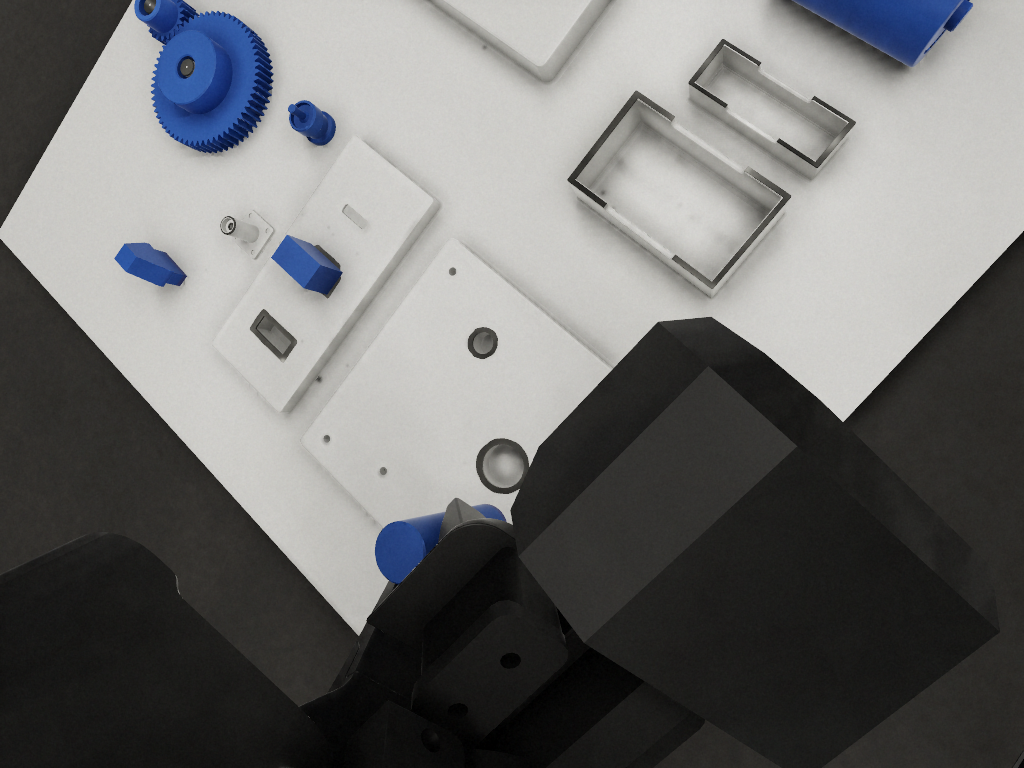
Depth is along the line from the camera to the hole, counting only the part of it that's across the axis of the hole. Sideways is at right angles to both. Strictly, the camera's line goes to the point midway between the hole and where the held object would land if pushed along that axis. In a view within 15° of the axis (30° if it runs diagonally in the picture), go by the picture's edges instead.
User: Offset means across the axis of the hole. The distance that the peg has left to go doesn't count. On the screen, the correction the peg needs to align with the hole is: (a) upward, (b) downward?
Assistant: (a) upward

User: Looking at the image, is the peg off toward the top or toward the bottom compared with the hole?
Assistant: It's off toward the bottom of the image.

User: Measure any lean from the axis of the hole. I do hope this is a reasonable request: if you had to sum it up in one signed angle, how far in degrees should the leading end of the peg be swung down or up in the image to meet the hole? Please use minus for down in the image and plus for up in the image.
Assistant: +7°

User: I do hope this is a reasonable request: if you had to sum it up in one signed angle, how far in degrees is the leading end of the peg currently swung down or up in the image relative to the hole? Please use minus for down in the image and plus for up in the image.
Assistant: -7°

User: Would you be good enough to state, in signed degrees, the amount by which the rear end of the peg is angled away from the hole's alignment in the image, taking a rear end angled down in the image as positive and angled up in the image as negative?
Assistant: -7°

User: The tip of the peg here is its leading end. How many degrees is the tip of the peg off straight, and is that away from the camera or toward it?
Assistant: 5°, toward the camera
